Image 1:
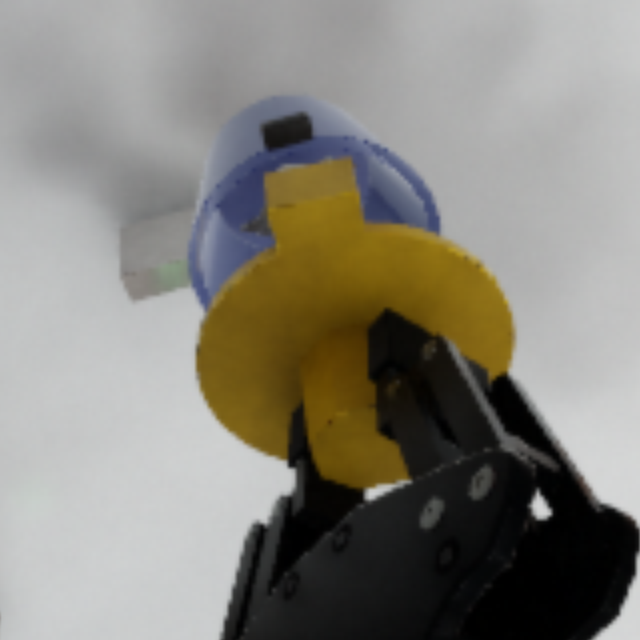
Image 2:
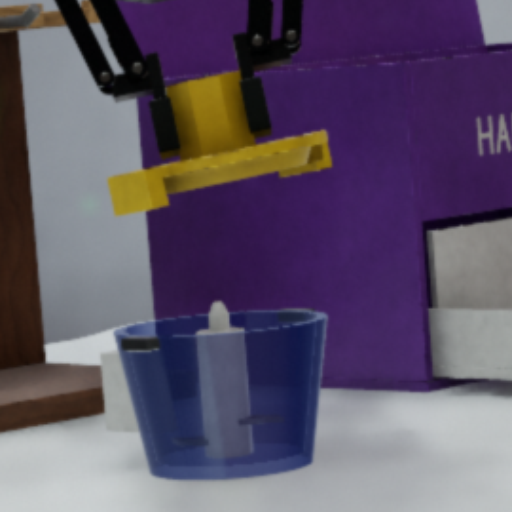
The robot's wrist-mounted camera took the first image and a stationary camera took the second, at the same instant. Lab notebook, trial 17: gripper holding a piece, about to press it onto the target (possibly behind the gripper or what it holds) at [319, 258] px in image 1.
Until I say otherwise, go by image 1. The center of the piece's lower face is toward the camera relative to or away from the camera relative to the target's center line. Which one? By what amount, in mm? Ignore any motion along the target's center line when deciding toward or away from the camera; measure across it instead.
toward, 6.2 mm

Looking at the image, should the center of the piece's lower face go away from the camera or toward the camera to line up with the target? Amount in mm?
away, 6.2 mm

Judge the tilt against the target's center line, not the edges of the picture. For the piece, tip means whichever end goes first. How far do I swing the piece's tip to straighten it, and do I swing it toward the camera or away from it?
3°, away from the camera

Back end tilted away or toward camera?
away

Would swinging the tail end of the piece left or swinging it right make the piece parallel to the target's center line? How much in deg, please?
right, 7°

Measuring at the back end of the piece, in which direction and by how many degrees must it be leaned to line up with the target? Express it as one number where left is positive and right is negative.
-7°
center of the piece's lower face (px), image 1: (352, 329)
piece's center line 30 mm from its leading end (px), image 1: (369, 426)
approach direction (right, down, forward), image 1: [-0.24, -0.65, 0.72]
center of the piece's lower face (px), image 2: (226, 191)
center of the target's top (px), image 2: (220, 323)
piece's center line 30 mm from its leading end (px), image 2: (206, 97)
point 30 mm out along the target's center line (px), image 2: (212, 228)
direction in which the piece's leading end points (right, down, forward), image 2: [0.21, 0.98, 0.04]
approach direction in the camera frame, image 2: [0.09, 0.99, 0.09]
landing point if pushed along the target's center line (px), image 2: (236, 320)
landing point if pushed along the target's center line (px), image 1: (318, 237)

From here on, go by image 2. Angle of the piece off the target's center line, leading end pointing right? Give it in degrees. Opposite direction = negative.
7
